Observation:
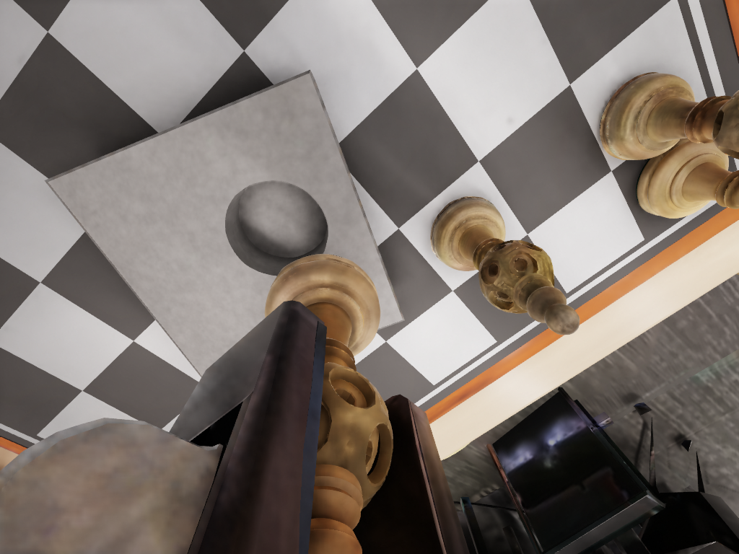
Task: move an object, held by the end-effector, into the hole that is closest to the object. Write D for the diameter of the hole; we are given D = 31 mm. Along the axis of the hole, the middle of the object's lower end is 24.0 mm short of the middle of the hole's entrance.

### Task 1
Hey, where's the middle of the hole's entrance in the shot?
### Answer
(277, 231)

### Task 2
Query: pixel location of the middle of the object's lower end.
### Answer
(324, 301)

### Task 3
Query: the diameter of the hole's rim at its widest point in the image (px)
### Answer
106 px

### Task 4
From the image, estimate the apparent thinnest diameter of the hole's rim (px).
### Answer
93 px

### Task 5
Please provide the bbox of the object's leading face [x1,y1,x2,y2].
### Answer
[270, 252, 377, 345]

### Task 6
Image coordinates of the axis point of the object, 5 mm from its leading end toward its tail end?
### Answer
(323, 310)

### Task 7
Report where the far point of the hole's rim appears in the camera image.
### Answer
(269, 275)

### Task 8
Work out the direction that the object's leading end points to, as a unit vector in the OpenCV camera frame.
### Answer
[-0.09, -0.41, 0.91]

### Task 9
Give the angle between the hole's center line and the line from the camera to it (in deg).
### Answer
20°

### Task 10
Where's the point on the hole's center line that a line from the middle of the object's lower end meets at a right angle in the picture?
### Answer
(263, 261)

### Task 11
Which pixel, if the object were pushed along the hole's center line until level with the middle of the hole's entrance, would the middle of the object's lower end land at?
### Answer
(325, 265)

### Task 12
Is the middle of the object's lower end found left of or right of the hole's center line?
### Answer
right

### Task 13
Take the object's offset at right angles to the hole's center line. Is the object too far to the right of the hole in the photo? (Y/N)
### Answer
Y

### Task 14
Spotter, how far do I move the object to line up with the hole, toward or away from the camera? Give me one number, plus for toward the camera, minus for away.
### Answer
+7.6 mm

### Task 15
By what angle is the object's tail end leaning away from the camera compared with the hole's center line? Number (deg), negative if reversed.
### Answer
-1
